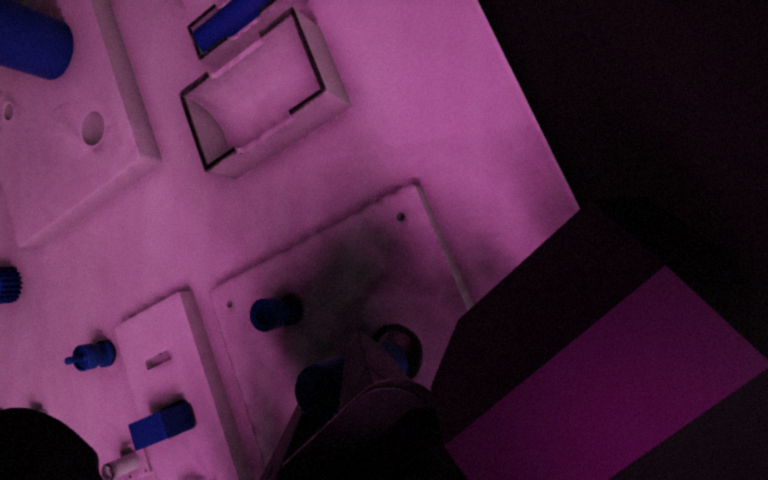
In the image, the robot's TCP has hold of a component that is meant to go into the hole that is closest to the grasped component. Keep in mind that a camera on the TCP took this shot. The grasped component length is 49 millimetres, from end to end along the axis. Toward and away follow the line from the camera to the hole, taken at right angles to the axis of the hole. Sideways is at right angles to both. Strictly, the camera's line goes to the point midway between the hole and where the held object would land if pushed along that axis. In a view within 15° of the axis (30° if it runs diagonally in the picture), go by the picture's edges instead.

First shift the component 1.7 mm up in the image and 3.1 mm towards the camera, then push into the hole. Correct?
Yes. It's already straight, so go ahead.
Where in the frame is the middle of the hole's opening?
(395, 353)
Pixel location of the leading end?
(388, 362)
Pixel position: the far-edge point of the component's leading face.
(372, 370)
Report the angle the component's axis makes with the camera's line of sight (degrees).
27
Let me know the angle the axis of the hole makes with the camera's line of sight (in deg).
26
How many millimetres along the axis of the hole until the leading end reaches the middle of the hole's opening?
1.9 mm
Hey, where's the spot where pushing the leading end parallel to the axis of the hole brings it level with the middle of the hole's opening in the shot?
(390, 361)
